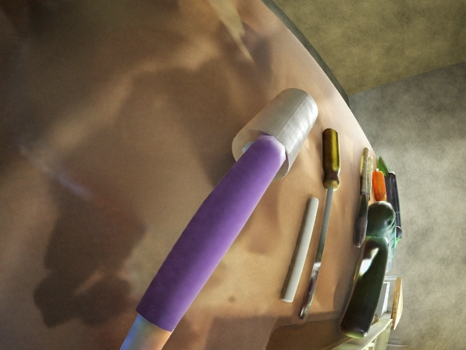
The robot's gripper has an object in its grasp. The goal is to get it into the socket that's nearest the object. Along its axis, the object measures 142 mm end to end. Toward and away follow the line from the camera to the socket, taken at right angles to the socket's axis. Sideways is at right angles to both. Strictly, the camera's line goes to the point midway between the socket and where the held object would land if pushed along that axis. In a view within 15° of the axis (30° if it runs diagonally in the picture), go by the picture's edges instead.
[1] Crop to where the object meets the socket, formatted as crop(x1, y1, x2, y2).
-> crop(210, 70, 370, 230)
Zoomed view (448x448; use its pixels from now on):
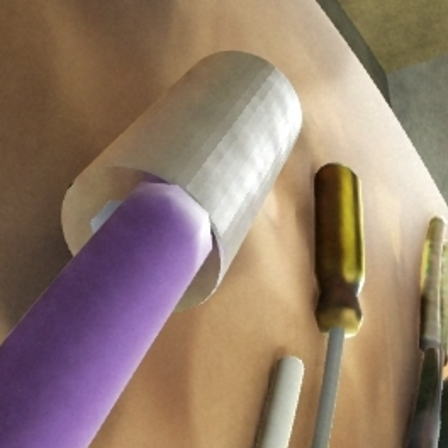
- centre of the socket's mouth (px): (137, 244)
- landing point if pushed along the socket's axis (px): (171, 217)
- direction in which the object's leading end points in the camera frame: [0.50, -0.61, 0.61]

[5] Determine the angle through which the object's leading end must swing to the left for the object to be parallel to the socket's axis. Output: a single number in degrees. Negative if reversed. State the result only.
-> 0

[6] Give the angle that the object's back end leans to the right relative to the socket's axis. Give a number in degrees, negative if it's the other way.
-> 0
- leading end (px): (166, 224)
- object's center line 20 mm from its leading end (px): (90, 327)

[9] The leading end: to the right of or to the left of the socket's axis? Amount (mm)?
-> 1.4 mm right

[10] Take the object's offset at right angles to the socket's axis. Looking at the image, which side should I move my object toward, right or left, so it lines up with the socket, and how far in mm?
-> Left, 1.4 mm

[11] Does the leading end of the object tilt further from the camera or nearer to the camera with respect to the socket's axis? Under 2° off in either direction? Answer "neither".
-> neither
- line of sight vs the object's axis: 42°

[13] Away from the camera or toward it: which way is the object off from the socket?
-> toward

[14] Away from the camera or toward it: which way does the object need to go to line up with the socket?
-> away
